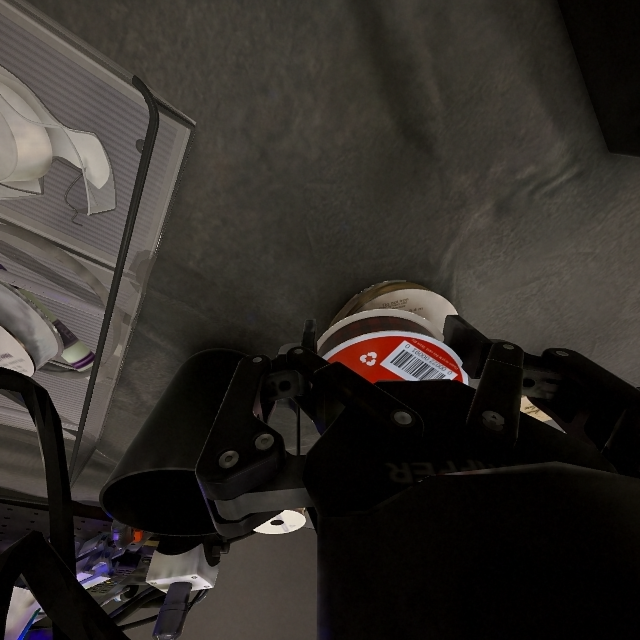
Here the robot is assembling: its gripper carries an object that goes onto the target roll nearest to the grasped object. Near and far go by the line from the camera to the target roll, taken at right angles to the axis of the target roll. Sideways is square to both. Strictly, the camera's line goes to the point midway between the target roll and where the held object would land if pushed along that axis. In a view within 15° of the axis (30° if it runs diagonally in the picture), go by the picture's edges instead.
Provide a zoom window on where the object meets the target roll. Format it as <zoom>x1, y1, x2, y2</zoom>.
<zoom>250, 220, 480, 450</zoom>
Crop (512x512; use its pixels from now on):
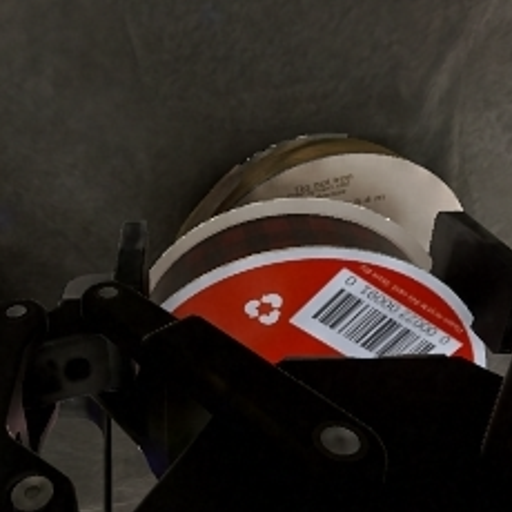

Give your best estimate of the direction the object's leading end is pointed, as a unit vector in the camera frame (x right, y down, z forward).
[0.02, -0.47, 0.88]

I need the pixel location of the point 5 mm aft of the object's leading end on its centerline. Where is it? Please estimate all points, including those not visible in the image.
(286, 348)

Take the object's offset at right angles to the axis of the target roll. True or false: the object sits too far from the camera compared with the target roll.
False

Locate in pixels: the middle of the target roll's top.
(289, 290)

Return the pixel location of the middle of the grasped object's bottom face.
(283, 337)

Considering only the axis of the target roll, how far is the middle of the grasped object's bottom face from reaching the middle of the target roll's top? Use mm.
24.0 mm

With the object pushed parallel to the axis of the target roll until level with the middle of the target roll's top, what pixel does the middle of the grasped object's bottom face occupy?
(264, 290)

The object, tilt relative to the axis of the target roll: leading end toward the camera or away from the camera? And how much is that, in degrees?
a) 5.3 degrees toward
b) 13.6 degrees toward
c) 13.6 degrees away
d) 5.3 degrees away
d

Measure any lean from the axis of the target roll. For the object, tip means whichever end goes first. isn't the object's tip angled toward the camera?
no

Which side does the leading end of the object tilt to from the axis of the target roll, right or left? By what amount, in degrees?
right, 3.6 degrees

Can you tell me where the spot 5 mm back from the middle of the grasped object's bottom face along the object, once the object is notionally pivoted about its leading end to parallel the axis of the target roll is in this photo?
(287, 349)

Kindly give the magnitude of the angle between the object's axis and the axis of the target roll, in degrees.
6.4 degrees
